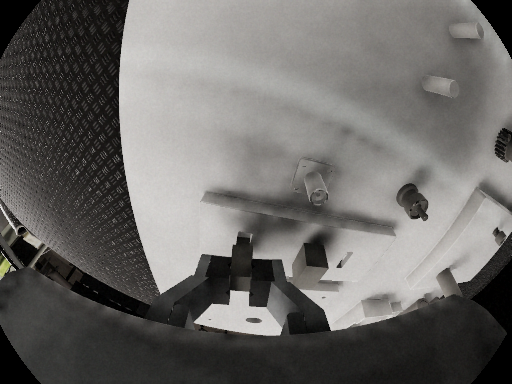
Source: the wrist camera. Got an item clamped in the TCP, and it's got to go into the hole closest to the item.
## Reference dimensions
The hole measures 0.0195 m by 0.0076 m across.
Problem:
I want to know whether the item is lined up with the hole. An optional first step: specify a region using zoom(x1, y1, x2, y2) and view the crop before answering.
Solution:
zoom(190, 220, 300, 330)
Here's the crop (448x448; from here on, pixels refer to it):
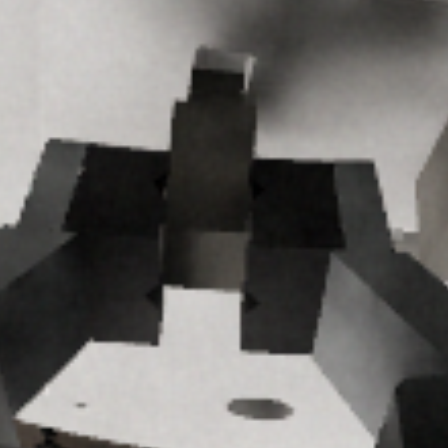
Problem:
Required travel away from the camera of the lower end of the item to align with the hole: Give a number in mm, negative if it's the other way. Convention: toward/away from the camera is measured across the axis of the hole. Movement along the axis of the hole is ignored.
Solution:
-1.7
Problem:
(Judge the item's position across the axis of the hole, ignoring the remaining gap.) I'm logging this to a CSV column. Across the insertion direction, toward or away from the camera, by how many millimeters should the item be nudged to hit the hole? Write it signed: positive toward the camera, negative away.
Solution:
1.7
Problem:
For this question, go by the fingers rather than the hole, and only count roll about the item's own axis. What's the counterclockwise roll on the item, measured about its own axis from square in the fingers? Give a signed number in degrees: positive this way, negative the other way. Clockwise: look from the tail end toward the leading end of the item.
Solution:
0
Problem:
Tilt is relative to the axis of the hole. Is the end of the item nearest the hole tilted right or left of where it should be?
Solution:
left
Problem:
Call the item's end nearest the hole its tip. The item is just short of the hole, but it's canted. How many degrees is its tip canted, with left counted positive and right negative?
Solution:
+3°
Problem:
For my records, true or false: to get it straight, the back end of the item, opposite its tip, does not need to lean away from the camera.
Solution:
False
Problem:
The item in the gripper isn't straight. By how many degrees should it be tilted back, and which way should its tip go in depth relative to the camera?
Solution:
14°, tip toward the camera
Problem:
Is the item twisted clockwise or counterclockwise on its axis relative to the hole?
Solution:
counterclockwise
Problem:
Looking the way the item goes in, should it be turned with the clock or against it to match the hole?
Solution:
With it
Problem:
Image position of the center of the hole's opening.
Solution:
[215, 100]
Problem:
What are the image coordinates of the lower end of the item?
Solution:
[214, 127]
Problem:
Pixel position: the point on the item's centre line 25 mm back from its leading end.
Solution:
[204, 257]
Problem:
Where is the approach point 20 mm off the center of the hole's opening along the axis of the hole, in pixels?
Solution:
[194, 221]
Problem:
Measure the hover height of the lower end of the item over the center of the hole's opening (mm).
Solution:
3.4 mm
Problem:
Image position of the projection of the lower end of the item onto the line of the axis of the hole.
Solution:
[212, 118]
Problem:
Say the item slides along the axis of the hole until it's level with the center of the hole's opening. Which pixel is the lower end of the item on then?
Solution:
[217, 108]
